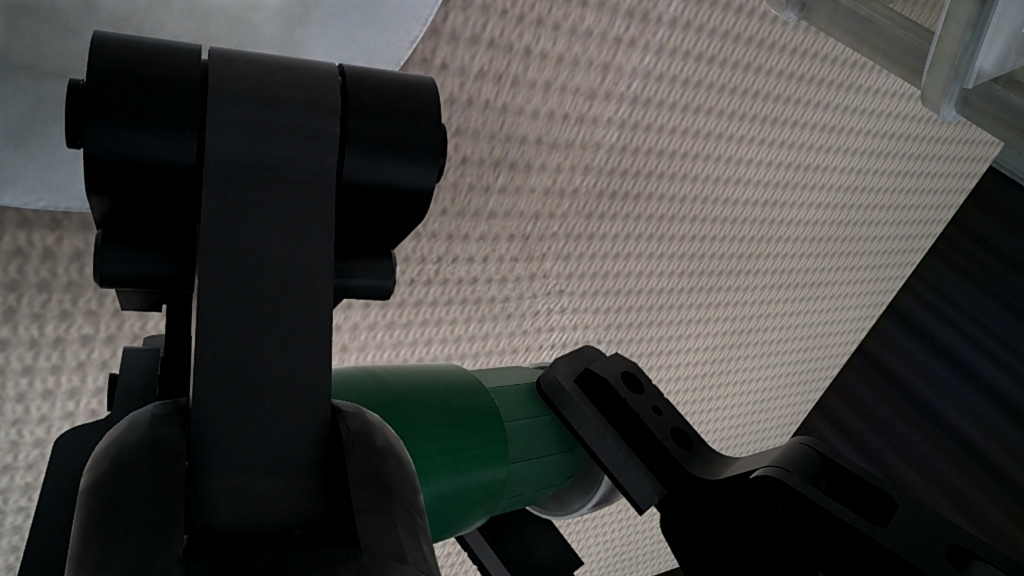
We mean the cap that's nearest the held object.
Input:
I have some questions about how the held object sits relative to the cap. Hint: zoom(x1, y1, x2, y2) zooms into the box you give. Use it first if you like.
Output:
zoom(380, 256, 700, 576)
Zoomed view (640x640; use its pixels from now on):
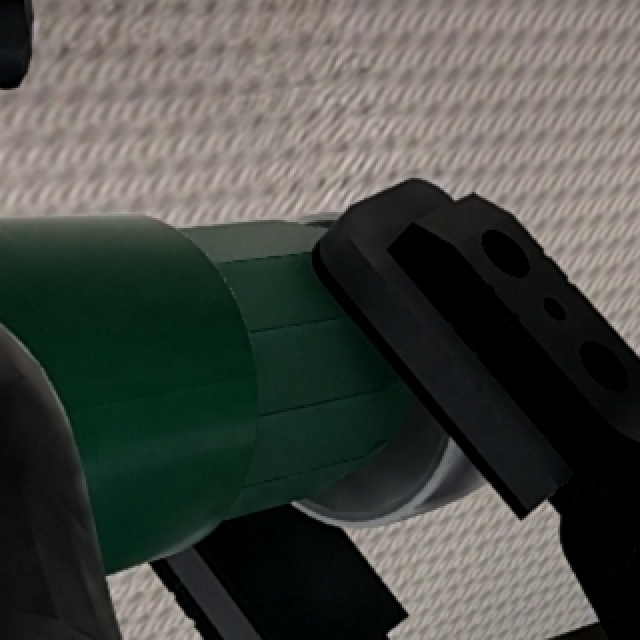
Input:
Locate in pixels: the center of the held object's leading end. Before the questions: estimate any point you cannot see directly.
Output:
[322, 348]
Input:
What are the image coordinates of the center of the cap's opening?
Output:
[335, 370]
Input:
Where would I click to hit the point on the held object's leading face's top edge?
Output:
[298, 226]
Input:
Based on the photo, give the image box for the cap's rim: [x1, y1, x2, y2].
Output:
[233, 230, 448, 511]
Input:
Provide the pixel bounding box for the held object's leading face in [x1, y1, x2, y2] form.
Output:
[232, 226, 420, 470]
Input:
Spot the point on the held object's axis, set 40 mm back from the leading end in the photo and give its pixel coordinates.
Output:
[75, 393]
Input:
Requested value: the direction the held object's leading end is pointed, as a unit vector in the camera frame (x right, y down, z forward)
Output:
[0.67, 0.00, 0.74]
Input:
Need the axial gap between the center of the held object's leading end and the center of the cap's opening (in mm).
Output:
1.7 mm
